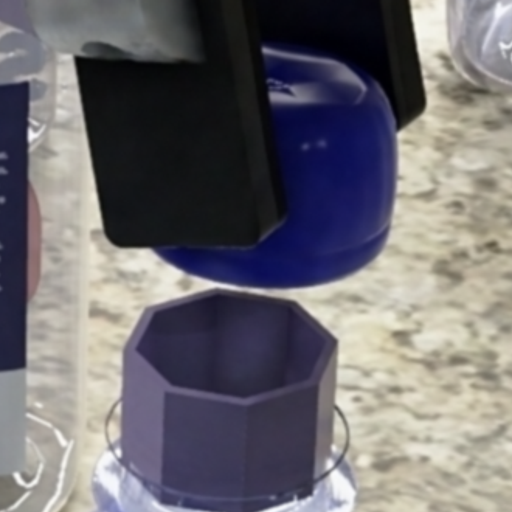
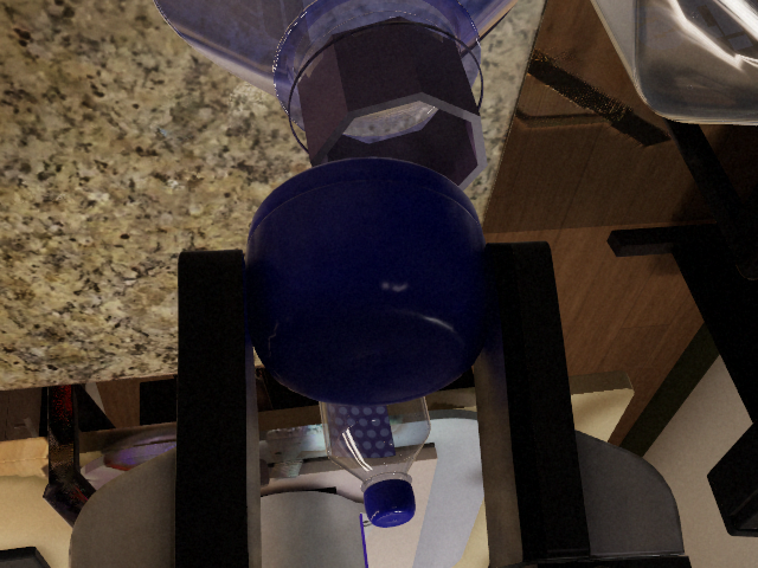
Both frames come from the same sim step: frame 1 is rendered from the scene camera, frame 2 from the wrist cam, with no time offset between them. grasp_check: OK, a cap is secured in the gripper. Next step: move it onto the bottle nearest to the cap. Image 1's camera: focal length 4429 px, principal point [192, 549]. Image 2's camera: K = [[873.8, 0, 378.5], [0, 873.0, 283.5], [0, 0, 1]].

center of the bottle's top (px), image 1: [230, 345]
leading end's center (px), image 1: [260, 235]
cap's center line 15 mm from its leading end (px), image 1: [269, 123]
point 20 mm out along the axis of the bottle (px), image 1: [236, 205]
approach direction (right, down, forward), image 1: [-0.03, 0.81, 0.58]
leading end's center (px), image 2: [364, 231]
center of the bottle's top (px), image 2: [401, 163]
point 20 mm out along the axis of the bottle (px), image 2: [428, 271]
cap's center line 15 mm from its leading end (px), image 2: [370, 323]
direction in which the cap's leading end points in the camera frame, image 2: [-0.06, -0.81, 0.58]
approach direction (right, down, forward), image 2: [-0.16, -0.79, 0.59]
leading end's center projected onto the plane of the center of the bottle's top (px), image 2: [351, 169]
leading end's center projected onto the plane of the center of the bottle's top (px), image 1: [257, 317]
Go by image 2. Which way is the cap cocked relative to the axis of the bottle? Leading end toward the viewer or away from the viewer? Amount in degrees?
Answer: 0 deg
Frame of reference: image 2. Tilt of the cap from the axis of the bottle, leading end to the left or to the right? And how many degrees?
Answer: 6 deg right
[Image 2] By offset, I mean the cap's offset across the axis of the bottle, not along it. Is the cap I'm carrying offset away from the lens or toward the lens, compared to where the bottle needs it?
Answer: It's offset toward the lens.
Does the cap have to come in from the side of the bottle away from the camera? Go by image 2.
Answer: No
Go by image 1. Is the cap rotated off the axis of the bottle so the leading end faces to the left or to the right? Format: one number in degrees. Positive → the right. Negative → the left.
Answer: -1
